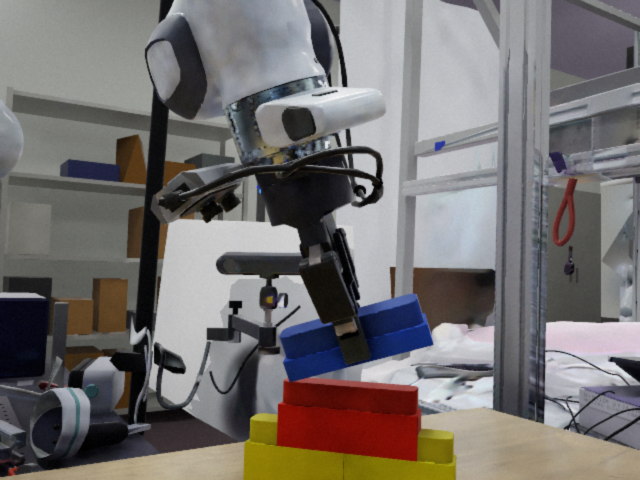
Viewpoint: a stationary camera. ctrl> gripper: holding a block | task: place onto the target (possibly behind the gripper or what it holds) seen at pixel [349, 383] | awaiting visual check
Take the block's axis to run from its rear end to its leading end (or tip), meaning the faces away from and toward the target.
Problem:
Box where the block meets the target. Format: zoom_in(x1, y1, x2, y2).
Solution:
zoom_in(240, 140, 580, 480)
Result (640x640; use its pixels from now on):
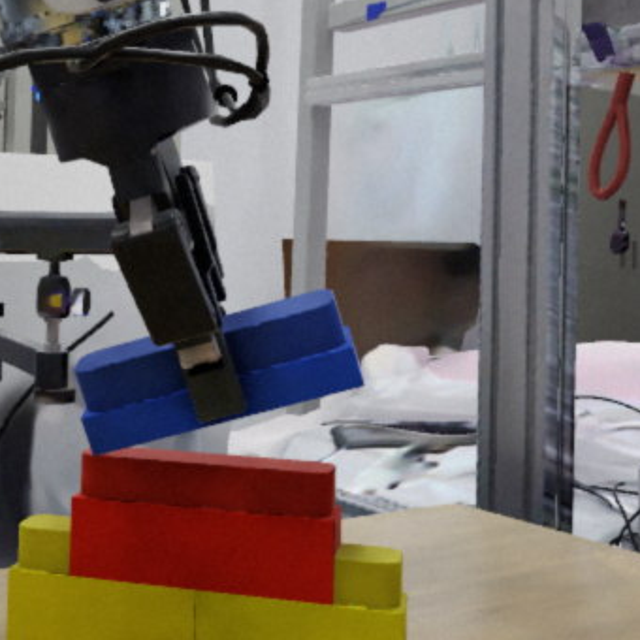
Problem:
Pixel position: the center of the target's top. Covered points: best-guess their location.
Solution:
[206, 458]
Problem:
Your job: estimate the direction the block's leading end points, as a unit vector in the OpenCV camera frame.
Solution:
[0.30, 0.94, 0.14]
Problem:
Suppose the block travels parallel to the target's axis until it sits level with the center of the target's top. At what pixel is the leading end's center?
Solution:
[226, 469]
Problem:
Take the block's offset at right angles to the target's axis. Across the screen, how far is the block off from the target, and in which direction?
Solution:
9.3 mm to the right
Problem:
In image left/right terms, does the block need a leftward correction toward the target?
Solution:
Yes
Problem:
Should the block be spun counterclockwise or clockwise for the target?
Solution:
Clockwise
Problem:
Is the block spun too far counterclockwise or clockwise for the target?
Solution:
Counterclockwise
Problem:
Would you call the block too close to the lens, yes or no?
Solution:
Yes
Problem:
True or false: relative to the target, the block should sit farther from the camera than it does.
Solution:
True
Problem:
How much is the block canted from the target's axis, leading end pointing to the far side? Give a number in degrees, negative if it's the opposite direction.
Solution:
13
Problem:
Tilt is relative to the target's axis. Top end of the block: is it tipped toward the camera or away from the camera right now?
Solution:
toward
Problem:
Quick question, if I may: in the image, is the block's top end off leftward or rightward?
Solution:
It is off 18° leftward.
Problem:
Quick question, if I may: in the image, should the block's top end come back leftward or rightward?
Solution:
It should come back 18° rightward.
